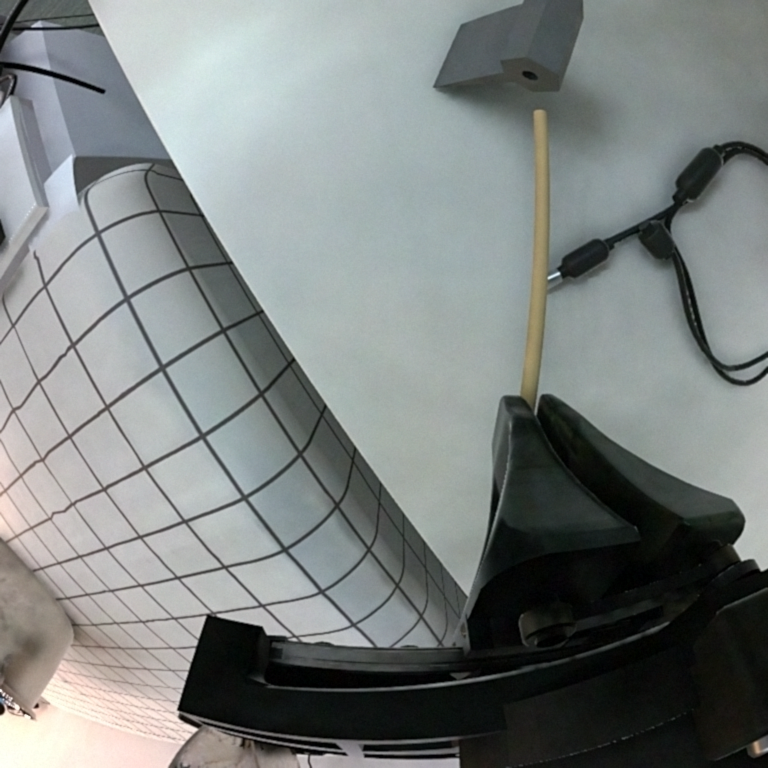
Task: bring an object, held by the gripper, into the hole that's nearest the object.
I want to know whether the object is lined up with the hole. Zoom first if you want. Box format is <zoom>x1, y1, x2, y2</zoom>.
<zoom>460, 50, 620, 210</zoom>
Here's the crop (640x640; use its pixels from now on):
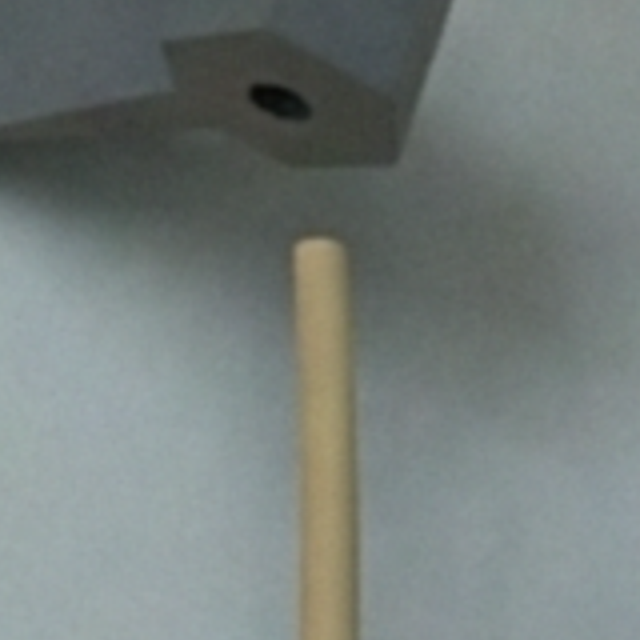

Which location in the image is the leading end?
(320, 251)

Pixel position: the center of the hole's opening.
(279, 102)

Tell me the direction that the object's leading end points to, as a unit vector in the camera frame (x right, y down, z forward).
[0.05, -0.97, -0.23]

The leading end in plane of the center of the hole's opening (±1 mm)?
no

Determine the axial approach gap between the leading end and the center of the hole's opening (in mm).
9.2 mm

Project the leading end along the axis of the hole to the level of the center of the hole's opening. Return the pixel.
(351, 166)

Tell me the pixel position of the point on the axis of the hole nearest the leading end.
(247, 189)

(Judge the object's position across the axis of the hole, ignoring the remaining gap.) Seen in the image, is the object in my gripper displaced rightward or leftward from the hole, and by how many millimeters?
Rightward, 7.0 mm

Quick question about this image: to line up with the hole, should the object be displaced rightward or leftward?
It should be displaced leftward.

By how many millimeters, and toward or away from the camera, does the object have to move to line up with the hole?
5.7 mm toward the camera.

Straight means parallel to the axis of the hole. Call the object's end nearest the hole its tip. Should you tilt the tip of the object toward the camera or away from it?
toward

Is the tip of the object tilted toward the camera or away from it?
away

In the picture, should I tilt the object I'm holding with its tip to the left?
No

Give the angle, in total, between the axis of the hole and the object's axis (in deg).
19°
